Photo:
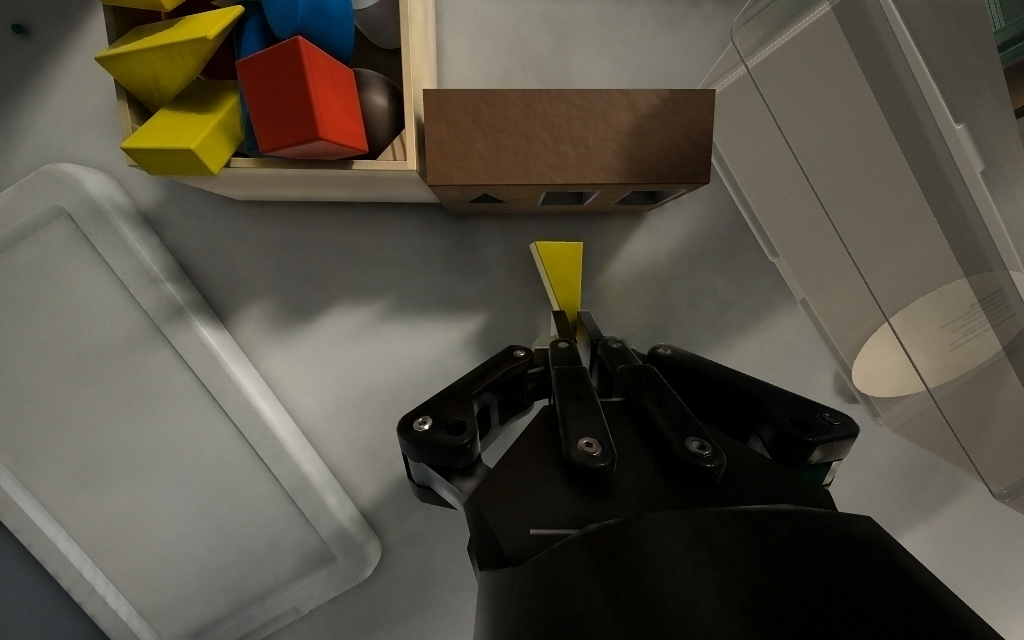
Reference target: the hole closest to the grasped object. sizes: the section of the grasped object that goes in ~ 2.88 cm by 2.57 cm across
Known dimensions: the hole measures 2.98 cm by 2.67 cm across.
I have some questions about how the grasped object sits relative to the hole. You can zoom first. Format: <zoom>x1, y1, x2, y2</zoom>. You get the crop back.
<zoom>440, 150, 660, 370</zoom>
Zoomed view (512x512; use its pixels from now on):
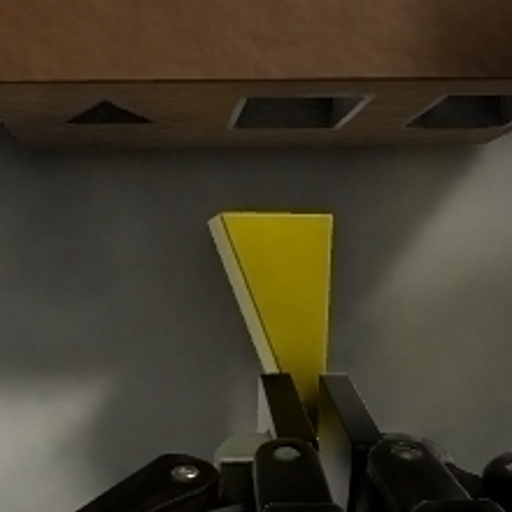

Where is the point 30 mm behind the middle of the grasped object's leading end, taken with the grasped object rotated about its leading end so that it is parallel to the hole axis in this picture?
[265, 341]

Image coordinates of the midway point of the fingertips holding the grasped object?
[300, 412]

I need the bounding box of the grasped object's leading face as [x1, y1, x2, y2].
[207, 212, 333, 221]

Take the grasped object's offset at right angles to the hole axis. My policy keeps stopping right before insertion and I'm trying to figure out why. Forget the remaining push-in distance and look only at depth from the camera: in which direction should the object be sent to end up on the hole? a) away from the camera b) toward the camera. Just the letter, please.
a

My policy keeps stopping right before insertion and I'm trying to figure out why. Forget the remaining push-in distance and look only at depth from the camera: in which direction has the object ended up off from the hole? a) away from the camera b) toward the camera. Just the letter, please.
b

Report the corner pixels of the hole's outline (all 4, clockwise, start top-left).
[248, 97], [367, 96], [332, 128], [231, 129]

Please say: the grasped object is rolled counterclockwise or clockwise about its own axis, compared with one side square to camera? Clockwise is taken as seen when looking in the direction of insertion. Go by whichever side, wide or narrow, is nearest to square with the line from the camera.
clockwise

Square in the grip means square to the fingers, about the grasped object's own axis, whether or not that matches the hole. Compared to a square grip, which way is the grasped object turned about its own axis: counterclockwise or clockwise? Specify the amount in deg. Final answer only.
clockwise, 3.4 deg

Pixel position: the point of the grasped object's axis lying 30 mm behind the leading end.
[261, 341]

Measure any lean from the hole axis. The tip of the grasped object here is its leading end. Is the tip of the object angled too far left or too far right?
Too far right

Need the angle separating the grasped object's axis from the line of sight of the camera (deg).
86.1 deg

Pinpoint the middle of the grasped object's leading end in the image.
[265, 217]

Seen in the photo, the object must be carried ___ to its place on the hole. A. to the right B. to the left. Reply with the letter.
A

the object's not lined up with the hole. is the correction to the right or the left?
to the right

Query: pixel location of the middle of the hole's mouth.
[294, 114]

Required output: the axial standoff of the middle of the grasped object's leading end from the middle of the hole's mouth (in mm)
25 mm

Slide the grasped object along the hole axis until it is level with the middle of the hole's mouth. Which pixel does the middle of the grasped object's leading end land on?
[265, 109]

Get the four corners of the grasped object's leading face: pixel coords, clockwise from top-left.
[207, 220], [220, 212], [333, 214], [303, 221]

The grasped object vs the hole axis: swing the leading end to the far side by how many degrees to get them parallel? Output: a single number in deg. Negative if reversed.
2.5

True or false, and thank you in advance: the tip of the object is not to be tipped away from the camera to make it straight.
False

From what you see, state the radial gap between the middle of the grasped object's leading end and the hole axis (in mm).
9 mm
